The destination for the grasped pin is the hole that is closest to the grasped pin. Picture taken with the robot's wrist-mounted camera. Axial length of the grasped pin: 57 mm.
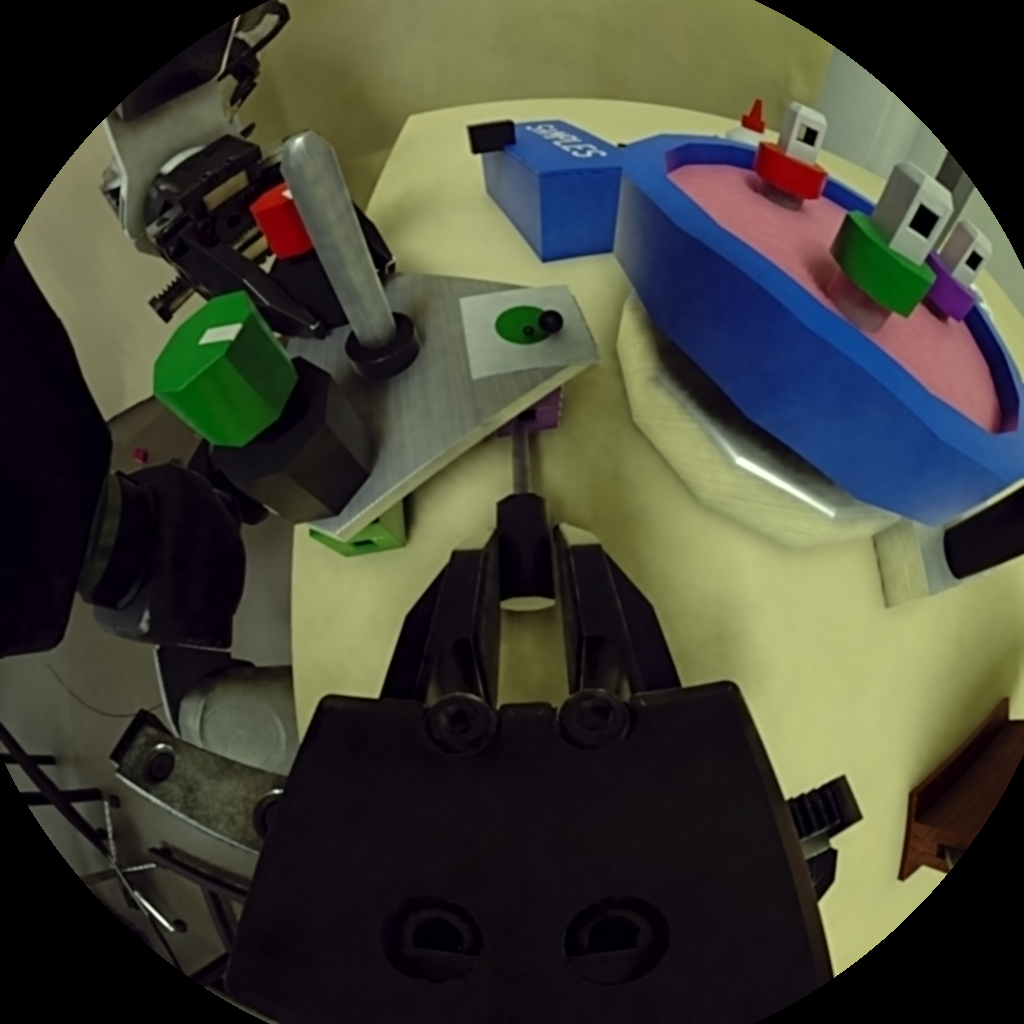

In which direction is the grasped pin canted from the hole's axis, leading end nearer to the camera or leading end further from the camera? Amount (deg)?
Further, 7°
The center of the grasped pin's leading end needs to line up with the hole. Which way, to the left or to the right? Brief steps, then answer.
Leading end at [518, 422], hole at [527, 416]
Gap along the axis ≈ 3.8 mm
Pushed straight in, it lands at [516, 412]
Its miss has a component of 9.8 px to the left
Scale that way ≈ 3.1 px/mm
Offset = 9.8 / 3.1 = 3.2 mm
So: Right
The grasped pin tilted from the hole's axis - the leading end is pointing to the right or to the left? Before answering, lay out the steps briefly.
Leading end at [518, 422]
50 mm back along its center line: [525, 577]
If it were straight, that would be at [551, 579]
The difference has a component of 24.0 px to the left
At about 3.83 px/mm, that's 24.0 / 3.83 = 6.3 mm
Its rear end leans asin(6.3 / 50) = 7° that way, so its leading end points to the right
So: Right
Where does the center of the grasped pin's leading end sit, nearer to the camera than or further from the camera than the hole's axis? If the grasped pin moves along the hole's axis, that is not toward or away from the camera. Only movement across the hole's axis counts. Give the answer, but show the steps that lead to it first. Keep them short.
Leading end at [518, 422], hole at [527, 416]
Gap along the axis ≈ 3.8 mm
Pushed straight in, it lands at [516, 412]
Its miss has a component of 6.0 px nearer to the camera
Scale that way ≈ 1.72 px/mm
Offset = 6.0 / 1.72 = 3.5 mm
So: Nearer
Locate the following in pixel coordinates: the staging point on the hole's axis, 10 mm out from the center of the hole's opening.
[533, 442]
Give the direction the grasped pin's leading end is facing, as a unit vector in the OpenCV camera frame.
[-0.03, -0.89, 0.45]
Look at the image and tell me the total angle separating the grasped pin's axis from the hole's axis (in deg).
10°
